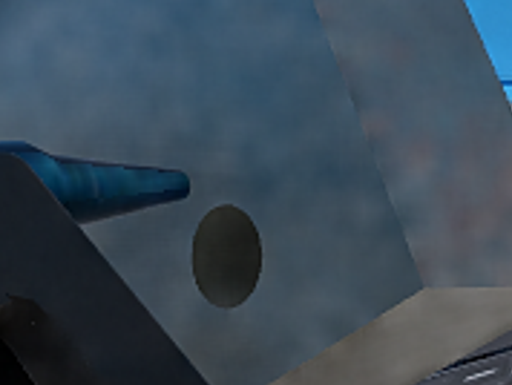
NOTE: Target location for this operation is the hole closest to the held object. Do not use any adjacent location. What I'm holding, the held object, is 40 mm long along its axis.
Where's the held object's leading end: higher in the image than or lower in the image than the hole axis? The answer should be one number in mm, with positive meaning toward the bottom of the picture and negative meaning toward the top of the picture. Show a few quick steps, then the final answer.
Leading end at (183, 185), hole at (225, 256)
Gap along the axis ≈ 1.3 mm
Pushed straight in, it lands at (194, 185)
Its miss has a component of 70.9 px toward the top of the picture
Scale that way ≈ 10.91 px/mm
Offset = 70.9 / 10.91 = 6.5 mm
Answer: -6.5
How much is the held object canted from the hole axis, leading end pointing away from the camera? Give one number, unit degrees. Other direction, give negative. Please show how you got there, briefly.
If it were straight, the held object would be seen about 49° from end-on
It's seen about 47° from end-on
Its back end leans 49 - 47 = 2° nearer to the camera, so its leading end points further from the camera
Answer: 2
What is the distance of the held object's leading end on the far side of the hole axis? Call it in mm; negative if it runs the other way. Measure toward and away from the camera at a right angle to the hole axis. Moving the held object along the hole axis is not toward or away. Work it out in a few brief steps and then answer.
Leading end at (183, 185), hole at (225, 256)
Gap along the axis ≈ 1.3 mm
Pushed straight in, it lands at (194, 185)
Its miss has a component of 31.2 px further from the camera
Scale that way ≈ 7.14 px/mm
Offset = 31.2 / 7.14 = 4.4 mm
Answer: 4.4
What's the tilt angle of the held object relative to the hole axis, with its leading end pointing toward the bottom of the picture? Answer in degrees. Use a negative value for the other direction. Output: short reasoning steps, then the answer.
Leading end at (183, 185)
10 mm back along its center line: (102, 190)
If it were straight, that would be at (99, 183)
The difference has a component of 7.1 px toward the bottom of the picture
At about 11.2 px/mm, that's 7.1 / 11.2 = 0.6 mm
Its back end leans asin(0.6 / 10) = 3° that way, so its leading end points toward the top of the picture
Answer: -3
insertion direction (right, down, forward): [0.80, 0.12, 0.59]
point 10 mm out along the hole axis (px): (141, 257)
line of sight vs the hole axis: 48 degrees
